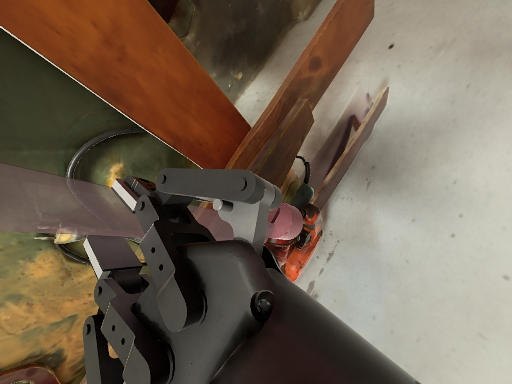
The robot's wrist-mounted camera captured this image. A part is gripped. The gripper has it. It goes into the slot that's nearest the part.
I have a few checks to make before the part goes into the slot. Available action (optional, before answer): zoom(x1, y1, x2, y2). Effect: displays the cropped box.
zoom(200, 180, 300, 280)
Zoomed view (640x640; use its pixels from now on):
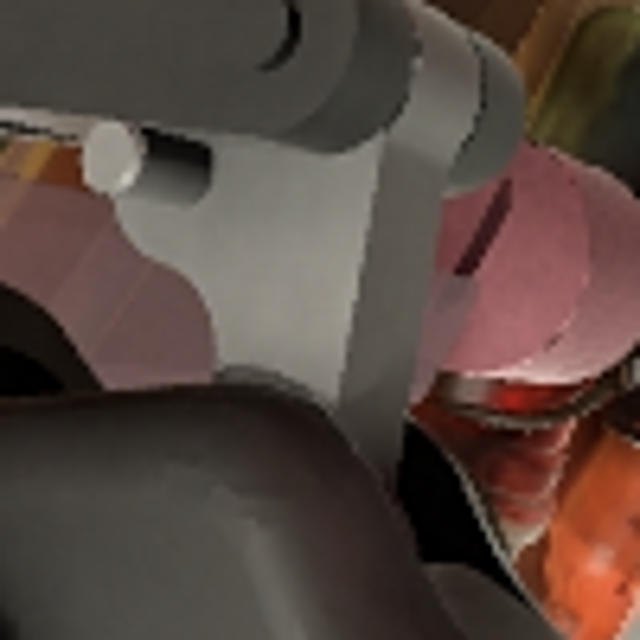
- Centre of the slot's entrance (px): (477, 249)
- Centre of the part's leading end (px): (449, 344)
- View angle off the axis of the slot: 29 deg
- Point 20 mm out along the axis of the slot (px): (436, 239)
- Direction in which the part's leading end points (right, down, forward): [0.54, 0.23, 0.81]
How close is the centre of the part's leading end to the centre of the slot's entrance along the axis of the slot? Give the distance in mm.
Hard to tell at this size: about 0 to 24 mm. A closer look would help.
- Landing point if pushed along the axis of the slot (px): (451, 344)
